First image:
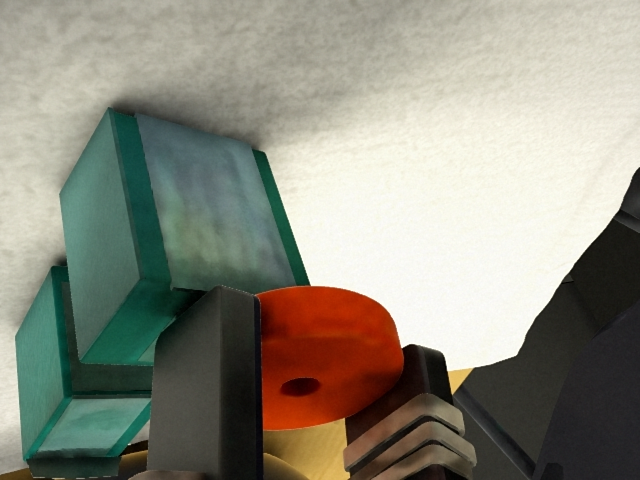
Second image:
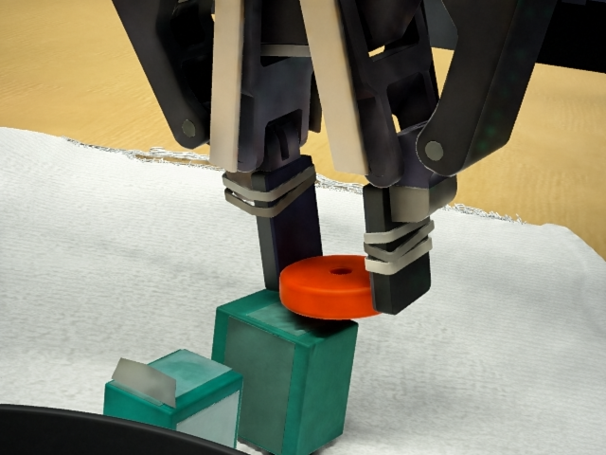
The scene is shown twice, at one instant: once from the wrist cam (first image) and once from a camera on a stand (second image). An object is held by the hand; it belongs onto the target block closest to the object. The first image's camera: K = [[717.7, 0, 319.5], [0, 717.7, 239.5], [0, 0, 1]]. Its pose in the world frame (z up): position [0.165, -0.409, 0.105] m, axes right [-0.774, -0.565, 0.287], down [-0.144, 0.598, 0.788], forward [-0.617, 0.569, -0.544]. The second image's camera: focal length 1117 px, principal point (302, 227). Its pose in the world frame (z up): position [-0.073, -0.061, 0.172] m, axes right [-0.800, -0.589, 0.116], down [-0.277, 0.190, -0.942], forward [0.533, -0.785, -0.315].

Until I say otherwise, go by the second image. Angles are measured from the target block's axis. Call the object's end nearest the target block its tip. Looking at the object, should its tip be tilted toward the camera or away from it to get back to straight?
away

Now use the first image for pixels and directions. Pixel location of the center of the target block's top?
(202, 335)

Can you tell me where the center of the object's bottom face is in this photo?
(293, 340)

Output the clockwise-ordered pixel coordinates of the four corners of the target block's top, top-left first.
(144, 283), (320, 303), (246, 374), (79, 368)

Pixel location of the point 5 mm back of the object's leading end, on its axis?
(297, 365)

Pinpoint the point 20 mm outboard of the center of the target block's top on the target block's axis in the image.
(227, 441)

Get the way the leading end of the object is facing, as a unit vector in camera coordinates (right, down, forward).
[-0.15, -0.78, 0.61]

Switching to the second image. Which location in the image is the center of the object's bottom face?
(341, 300)

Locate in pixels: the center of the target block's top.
(288, 311)

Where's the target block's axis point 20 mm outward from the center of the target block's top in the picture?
(296, 248)

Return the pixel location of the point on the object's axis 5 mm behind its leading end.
(341, 284)

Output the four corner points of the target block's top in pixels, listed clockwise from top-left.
(216, 304), (270, 283), (360, 319), (309, 342)

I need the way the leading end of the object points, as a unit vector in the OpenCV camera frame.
[0.03, 0.96, 0.26]

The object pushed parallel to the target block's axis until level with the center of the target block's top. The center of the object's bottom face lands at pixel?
(339, 317)

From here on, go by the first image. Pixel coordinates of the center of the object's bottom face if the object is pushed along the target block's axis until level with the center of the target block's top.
(285, 314)

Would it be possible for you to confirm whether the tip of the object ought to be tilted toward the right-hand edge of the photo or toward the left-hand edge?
It ought to be tilted toward the left-hand edge.

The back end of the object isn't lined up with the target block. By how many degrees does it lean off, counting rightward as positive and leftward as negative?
-8°
